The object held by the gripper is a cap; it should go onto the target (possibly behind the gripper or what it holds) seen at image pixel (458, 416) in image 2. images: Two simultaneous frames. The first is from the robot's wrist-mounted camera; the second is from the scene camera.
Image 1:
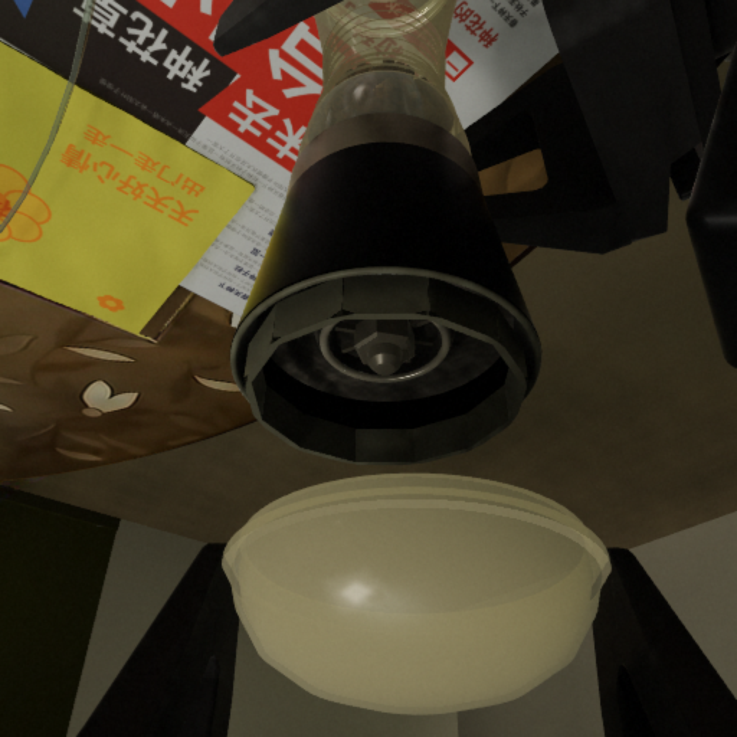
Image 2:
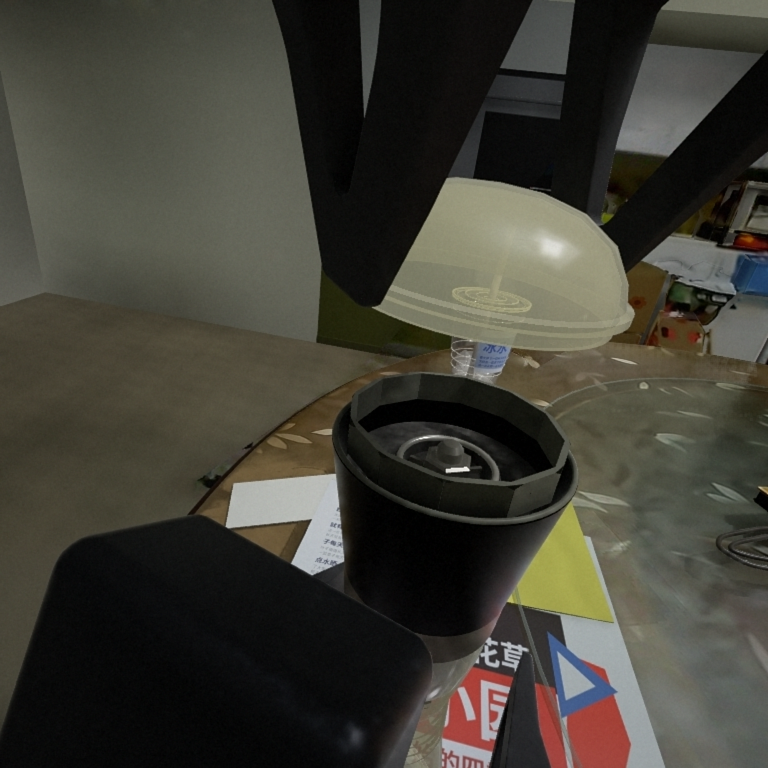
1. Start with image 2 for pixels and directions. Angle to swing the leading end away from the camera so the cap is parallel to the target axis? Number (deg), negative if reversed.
-2

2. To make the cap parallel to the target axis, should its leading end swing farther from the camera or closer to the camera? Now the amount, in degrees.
2° closer

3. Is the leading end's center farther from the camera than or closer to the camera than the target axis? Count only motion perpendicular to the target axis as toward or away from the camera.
Closer

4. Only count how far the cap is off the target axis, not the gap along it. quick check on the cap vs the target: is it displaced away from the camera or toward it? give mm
toward the camera, 3 mm

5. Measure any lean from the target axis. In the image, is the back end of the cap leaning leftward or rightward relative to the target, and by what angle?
Rightward, 3°

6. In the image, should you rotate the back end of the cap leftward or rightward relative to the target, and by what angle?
Leftward, 3°

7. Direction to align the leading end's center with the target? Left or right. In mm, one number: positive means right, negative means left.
3
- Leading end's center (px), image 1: (412, 558)
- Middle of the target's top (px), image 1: (384, 402)
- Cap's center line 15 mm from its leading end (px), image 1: (414, 660)
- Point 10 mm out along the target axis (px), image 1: (384, 450)
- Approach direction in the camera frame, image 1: [0.01, -0.81, 0.58]
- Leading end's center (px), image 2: (471, 294)
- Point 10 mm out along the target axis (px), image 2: (466, 378)
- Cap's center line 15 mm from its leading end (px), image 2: (491, 217)
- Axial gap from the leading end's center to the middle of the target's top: 30 mm
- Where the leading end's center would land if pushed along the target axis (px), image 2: (445, 421)
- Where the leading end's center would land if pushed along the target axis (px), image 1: (408, 400)
